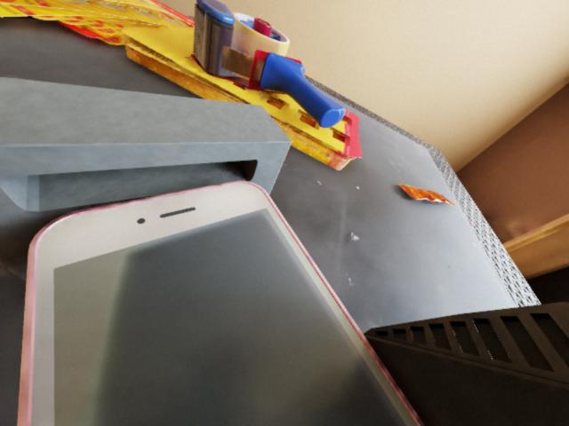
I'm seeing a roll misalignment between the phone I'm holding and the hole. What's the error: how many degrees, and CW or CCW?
4.5° CCW
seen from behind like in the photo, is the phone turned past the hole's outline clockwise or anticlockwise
anticlockwise
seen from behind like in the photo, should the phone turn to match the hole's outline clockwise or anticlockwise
clockwise
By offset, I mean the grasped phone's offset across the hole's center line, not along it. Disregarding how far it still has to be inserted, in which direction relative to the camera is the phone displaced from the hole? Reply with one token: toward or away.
away
